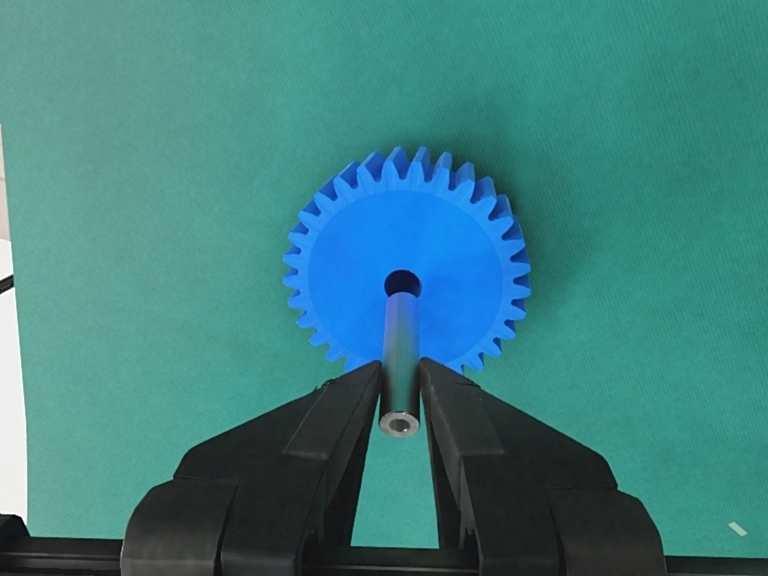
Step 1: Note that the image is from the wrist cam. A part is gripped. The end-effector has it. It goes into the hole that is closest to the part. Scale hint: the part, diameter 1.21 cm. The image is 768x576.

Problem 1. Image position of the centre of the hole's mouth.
(402, 286)

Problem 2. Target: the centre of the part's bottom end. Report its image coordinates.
(402, 304)

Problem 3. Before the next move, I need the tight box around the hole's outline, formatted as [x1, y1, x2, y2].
[385, 270, 420, 302]

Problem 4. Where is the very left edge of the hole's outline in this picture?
(385, 282)

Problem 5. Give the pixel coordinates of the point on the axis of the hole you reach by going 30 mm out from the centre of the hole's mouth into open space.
(392, 323)

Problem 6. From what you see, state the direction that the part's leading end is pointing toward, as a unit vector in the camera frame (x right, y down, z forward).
[0.05, -0.62, 0.78]

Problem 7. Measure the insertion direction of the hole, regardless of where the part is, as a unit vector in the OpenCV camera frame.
[0.14, -0.42, 0.90]

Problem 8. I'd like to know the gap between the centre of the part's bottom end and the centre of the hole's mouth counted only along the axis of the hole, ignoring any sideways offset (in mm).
14.3 mm

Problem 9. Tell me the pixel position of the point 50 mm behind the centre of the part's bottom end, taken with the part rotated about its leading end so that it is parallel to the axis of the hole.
(382, 383)

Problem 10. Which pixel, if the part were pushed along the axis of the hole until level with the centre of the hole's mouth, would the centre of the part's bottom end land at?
(407, 288)

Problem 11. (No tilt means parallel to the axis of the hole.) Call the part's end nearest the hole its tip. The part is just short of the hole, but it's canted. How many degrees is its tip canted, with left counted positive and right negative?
+8°

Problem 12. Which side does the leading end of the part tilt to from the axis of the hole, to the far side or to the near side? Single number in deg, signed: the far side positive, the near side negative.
-13
